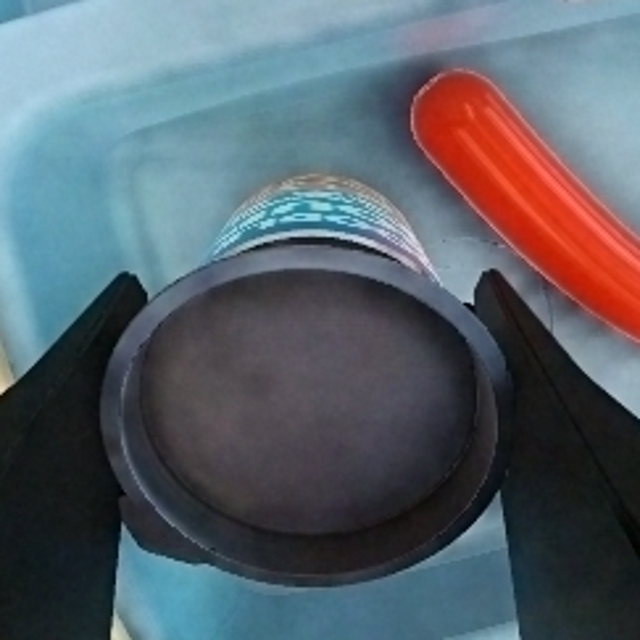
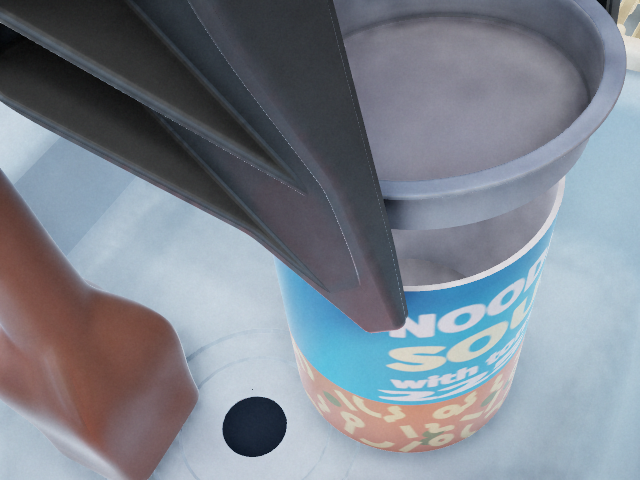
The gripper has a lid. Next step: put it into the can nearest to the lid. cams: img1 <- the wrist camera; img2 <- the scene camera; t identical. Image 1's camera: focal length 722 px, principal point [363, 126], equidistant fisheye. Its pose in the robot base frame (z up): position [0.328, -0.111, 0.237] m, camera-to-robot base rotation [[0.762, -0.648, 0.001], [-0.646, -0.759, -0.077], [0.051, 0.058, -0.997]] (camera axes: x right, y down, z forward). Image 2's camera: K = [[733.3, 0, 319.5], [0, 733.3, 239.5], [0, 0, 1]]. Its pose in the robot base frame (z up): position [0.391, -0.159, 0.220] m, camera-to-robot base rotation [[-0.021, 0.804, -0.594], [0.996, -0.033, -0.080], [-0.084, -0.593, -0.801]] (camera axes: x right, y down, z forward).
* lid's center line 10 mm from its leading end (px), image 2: [421, 65]
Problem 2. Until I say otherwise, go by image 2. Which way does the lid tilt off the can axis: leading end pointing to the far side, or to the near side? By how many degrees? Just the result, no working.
near side, 4°
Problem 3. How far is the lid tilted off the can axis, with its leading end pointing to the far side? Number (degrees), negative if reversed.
-4
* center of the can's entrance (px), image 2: [407, 163]
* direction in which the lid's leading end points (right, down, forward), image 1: [-0.04, -0.18, 0.98]
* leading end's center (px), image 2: [424, 110]
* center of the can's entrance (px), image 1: [313, 385]
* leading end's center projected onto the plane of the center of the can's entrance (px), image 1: [310, 370]
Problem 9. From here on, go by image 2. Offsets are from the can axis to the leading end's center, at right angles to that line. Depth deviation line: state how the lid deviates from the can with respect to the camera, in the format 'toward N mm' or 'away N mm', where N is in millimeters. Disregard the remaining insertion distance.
toward 1.5 mm
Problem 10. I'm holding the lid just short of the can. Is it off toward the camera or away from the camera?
It's off toward the camera.
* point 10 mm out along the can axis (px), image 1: [313, 407]
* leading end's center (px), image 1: [309, 405]
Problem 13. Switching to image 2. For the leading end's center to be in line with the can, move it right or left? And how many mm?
left, 3.0 mm
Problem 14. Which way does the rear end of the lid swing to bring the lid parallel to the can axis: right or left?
right
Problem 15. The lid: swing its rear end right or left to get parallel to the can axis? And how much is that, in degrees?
right, 5°
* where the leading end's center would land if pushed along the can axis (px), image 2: [422, 169]
